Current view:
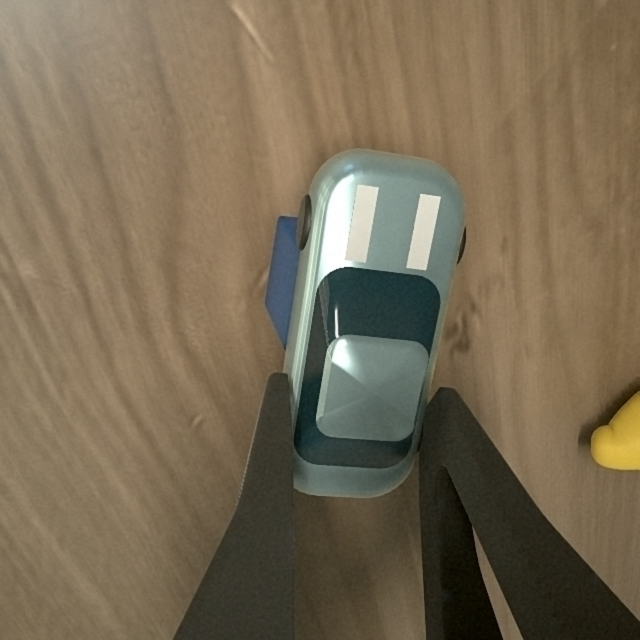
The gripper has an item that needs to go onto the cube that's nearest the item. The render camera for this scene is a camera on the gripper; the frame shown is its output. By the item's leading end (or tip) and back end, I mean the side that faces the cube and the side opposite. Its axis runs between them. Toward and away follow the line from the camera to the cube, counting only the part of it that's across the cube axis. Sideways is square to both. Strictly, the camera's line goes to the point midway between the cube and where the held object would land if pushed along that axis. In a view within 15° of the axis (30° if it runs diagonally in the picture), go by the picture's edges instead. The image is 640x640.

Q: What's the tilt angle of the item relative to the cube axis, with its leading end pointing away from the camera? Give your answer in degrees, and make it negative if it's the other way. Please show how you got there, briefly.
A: If it were straight, the item would be seen about 34° from end-on
It's seen about 21° from end-on
Its back end leans 34 - 21 = 13° nearer to the camera, so its leading end points further from the camera
Final answer: 13

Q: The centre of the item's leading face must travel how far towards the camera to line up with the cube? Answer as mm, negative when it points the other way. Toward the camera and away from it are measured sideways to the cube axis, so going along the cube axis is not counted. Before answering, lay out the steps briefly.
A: Leading end at [357, 324], cube at [345, 306]
Gap along the axis ≈ 8.5 mm
Pushed straight on, it lands at [345, 307]
Its miss has a component of 0.3 px further from the camera
Scale that way ≈ 3.69 px/mm
Offset = 0.3 / 3.69 = 0.1 mm
Final answer: 0.1

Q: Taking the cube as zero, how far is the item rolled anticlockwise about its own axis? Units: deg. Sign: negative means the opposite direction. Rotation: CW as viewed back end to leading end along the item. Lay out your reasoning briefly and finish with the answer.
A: Across its leading end, its midline runs from [283, 317] to [427, 332]
Matched to the cube, that would run from [283, 318] to [427, 331]
So it's rolled about 1° clockwise
Final answer: -1
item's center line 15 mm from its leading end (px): [373, 347]
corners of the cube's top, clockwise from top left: [300, 250], [409, 257], [385, 356], [282, 355]
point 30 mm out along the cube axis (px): [394, 377]
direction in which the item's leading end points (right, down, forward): [-0.15, -0.28, 0.95]
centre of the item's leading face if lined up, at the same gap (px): [357, 324]
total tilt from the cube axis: 14 degrees
